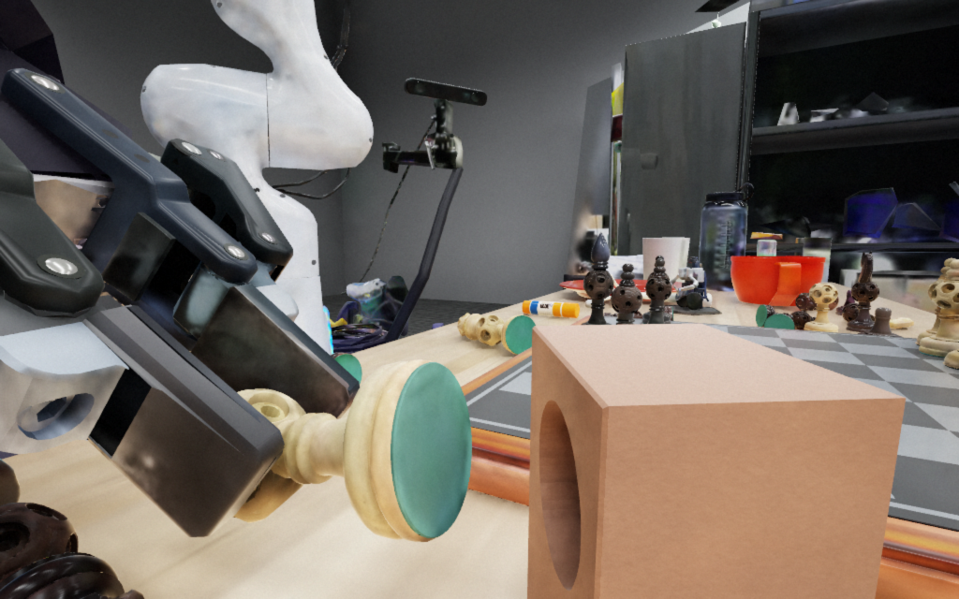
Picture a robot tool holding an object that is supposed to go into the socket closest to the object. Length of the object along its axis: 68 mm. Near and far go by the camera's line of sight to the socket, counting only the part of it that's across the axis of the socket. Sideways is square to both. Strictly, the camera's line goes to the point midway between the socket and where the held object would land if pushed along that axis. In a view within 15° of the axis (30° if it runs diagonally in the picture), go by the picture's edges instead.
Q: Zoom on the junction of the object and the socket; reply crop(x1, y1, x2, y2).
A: crop(200, 69, 730, 599)
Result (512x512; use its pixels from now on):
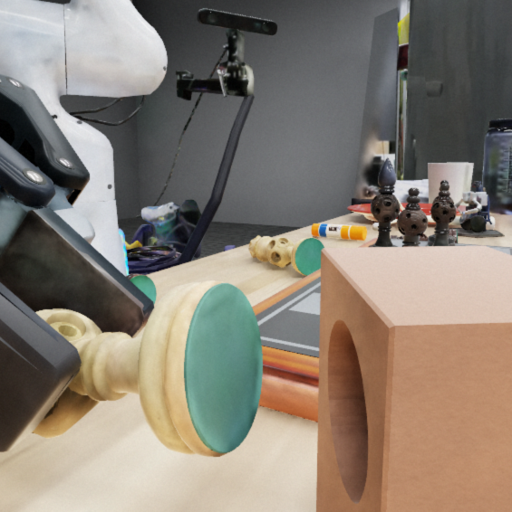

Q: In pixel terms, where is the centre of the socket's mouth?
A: (343,404)

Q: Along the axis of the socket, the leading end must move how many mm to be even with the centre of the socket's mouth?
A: 19.7 mm

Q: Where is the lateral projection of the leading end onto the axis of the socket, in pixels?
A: (233,409)

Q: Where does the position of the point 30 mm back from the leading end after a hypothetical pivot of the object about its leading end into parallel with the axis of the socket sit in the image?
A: (53,370)

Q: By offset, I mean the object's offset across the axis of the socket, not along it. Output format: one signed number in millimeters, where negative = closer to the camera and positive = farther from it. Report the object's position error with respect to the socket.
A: -3.7

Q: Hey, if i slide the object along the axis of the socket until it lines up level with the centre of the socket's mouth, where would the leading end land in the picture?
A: (344,360)

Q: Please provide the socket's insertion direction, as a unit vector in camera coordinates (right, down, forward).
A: [1.00, -0.01, 0.07]

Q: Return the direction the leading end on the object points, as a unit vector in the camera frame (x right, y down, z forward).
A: [0.93, -0.12, -0.36]

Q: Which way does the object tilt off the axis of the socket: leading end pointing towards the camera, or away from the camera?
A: Towards

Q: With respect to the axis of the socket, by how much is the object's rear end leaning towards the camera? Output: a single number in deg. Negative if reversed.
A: -26

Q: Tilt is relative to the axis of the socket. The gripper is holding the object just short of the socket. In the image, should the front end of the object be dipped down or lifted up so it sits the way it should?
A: up

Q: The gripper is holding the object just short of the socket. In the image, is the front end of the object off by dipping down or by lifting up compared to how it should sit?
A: down

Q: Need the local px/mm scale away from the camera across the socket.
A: 1.3

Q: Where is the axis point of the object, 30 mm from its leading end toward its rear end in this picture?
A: (97,364)

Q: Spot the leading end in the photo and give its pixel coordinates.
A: (232,364)
